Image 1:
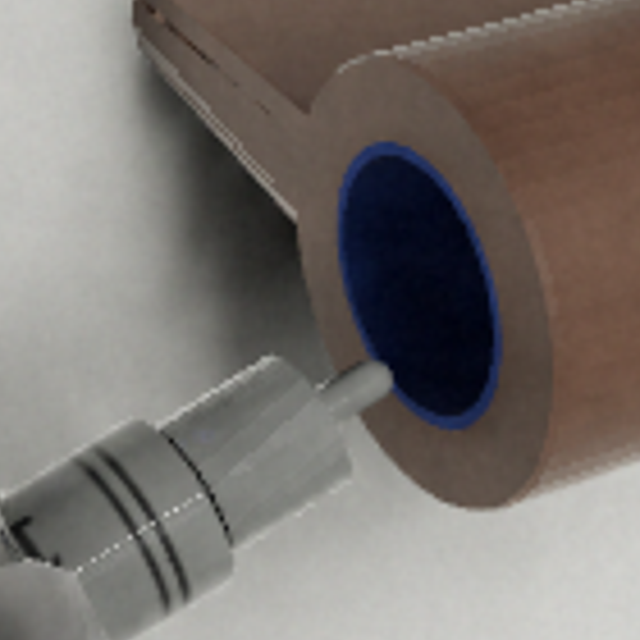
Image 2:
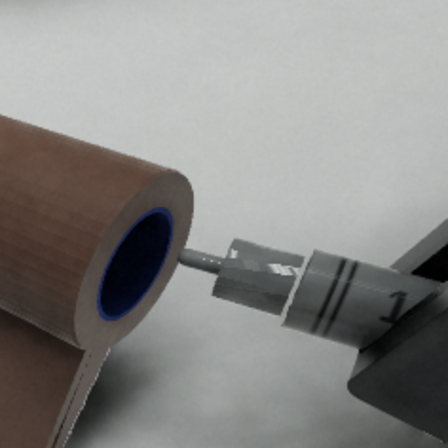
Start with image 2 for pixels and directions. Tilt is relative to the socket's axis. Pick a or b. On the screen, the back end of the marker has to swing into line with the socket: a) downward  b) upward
a

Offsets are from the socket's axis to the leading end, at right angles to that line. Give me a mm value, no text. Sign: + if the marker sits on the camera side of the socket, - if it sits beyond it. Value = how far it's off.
-2.6

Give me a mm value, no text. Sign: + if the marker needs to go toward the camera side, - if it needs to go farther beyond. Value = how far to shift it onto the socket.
2.6

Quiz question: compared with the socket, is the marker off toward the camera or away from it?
Away from it

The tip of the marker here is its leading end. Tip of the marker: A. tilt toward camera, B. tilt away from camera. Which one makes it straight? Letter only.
B

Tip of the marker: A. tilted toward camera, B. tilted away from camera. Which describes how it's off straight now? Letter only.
A

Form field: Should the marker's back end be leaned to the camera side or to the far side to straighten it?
The back end should be leaned 14° to the camera side.

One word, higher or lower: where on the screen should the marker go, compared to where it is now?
lower
